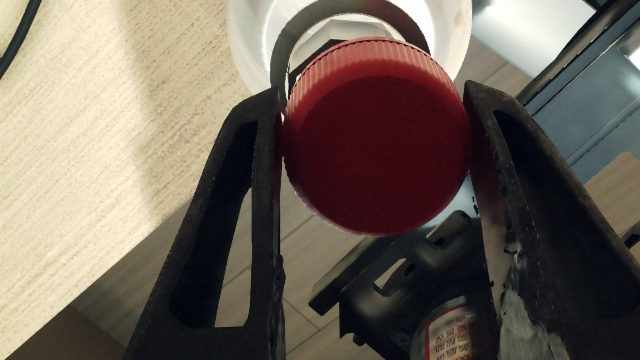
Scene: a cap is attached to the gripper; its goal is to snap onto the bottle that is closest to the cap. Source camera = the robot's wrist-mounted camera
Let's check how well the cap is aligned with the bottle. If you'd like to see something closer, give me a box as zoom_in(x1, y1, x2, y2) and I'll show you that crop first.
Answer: zoom_in(210, 30, 500, 320)
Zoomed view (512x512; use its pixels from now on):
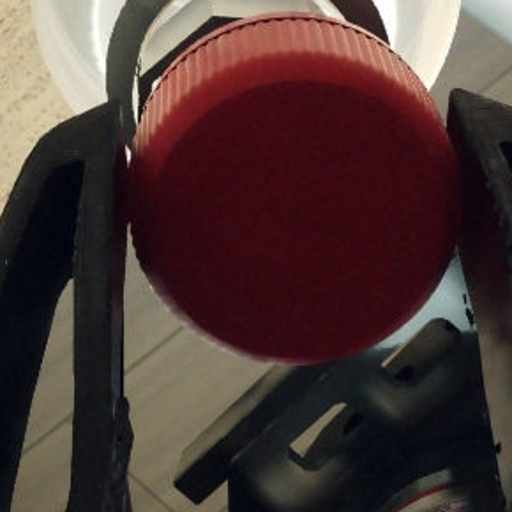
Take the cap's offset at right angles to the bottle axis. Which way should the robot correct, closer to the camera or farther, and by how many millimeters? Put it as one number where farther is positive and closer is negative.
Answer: -1 mm
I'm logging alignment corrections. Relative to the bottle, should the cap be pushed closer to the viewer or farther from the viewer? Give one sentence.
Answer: It should be pushed closer to the viewer.
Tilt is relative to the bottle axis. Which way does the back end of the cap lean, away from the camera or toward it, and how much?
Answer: Toward the camera, 4.4 degrees.
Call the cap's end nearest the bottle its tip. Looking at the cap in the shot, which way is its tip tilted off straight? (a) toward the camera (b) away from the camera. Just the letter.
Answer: b
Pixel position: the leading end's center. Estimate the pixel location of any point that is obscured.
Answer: (286, 164)
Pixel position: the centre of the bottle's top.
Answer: (250, 129)
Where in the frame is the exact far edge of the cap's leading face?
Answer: (296, 303)
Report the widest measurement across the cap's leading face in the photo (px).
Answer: 309 px
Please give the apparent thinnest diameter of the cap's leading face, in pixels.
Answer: 291 px
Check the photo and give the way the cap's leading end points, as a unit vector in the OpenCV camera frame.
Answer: [0.01, -0.39, 0.92]
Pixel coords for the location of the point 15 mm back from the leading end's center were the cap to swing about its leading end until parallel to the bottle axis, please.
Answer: (293, 229)
